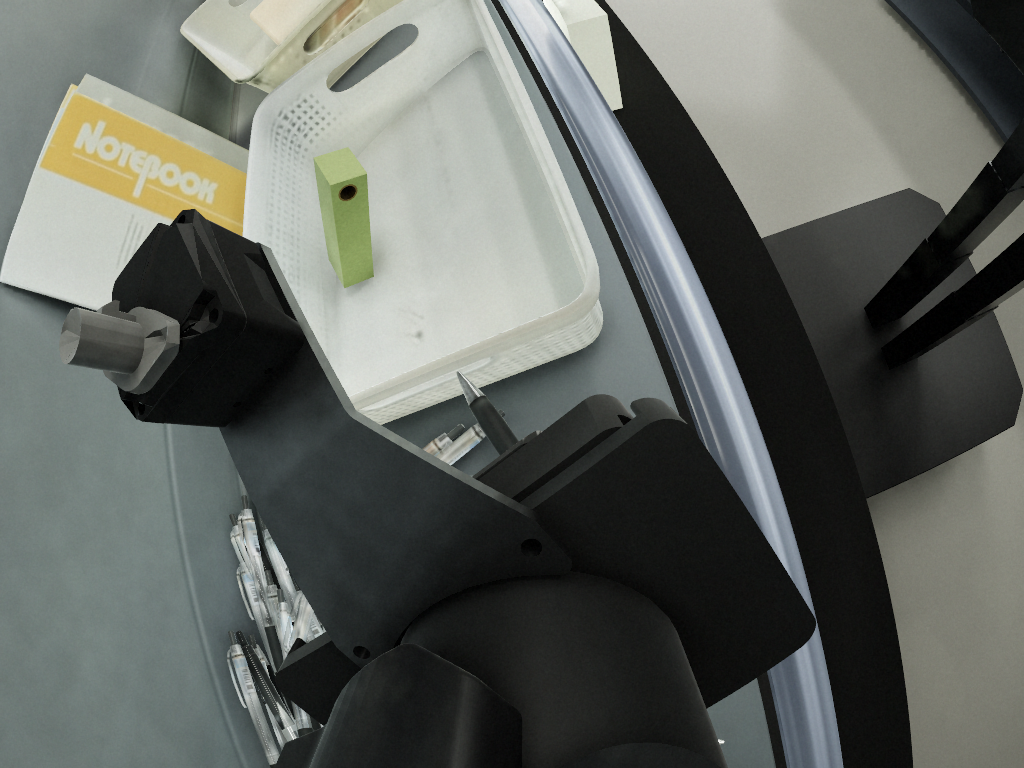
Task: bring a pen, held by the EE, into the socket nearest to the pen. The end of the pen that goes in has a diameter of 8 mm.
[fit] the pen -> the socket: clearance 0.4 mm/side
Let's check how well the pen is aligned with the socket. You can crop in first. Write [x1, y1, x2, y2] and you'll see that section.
[240, 160, 560, 480]
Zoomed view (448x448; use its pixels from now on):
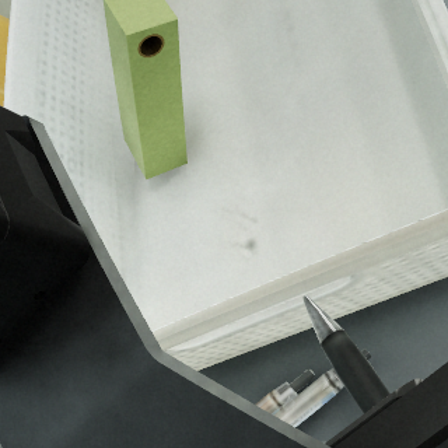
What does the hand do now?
Move the pen 2.9 mm right and 1.9 mm farther from the camera. Then slide it straight in.
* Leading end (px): (305, 297)
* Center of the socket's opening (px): (151, 46)
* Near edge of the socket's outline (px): (146, 38)
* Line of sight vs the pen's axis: 66 deg
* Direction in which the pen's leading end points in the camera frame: [-0.55, -0.77, 0.33]
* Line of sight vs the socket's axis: 42 deg
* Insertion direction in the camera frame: [-0.54, -0.76, 0.34]
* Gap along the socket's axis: 124.2 mm
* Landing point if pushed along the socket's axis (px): (142, 47)
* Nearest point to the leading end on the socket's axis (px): (315, 293)
